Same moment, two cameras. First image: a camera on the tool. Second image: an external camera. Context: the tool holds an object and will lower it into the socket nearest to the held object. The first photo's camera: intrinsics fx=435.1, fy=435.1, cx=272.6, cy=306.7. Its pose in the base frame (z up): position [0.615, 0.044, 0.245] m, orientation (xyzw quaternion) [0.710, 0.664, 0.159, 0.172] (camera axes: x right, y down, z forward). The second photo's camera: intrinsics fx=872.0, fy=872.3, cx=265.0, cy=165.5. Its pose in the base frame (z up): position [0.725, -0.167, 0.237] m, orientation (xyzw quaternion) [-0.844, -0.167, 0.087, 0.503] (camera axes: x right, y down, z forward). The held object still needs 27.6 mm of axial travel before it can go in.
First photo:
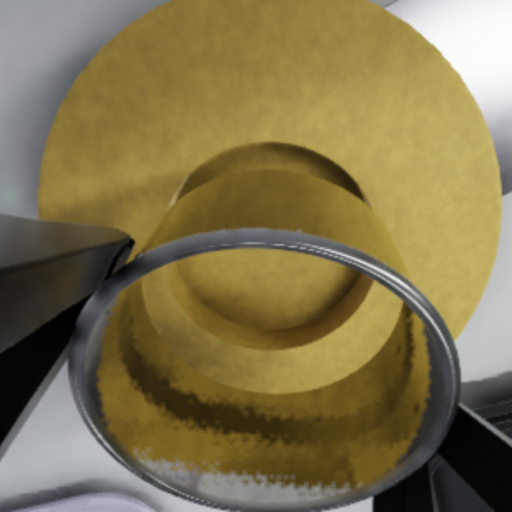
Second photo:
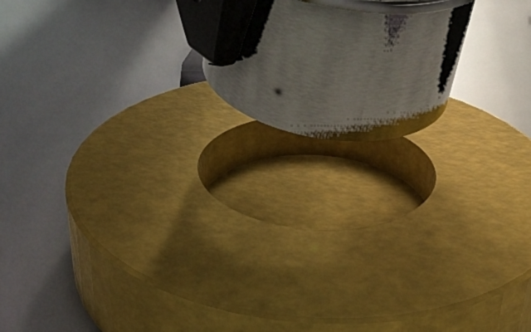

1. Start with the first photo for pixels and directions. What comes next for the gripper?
Tilt the object's back end 2° right and 7° to the near side, pivoting on its leading end. Move the object 0.6 mm left and 1.0 mm to the near side. Then slide it straight in.
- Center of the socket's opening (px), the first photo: [269, 258]
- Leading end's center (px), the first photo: [271, 301]
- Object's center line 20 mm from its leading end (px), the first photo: [266, 353]
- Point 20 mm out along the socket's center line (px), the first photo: [269, 285]
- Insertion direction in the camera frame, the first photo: [0.00, -0.46, 0.89]
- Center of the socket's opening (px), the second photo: [316, 165]
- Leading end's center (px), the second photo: [325, 74]
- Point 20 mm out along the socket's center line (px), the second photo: [319, 100]
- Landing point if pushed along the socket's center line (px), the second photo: [320, 165]
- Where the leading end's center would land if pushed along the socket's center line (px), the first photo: [271, 261]
